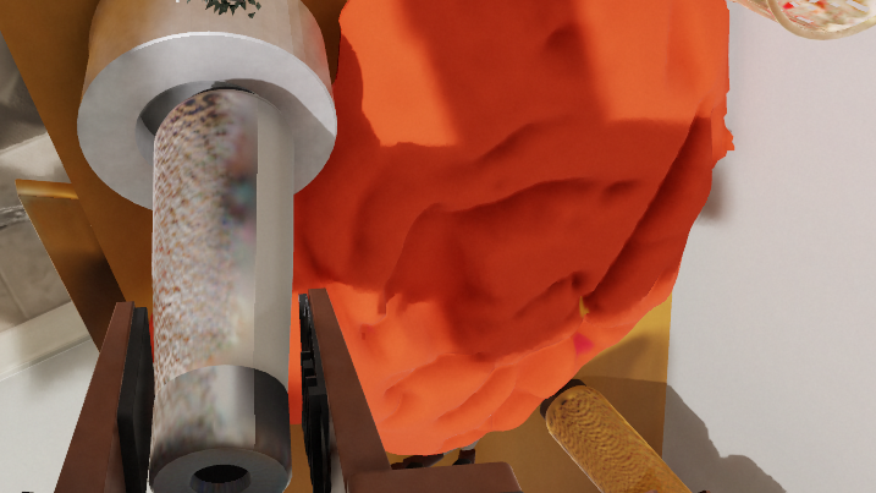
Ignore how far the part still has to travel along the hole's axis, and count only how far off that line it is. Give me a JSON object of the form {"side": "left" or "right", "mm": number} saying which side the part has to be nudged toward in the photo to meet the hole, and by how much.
{"side": "left", "mm": 5.2}

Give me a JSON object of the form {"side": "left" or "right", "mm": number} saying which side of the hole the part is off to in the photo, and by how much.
{"side": "right", "mm": 5.2}

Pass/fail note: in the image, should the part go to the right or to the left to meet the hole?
To the left

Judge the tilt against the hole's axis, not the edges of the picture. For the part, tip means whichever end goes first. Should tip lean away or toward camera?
toward

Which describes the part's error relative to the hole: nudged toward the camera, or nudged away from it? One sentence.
It's nudged toward the camera.
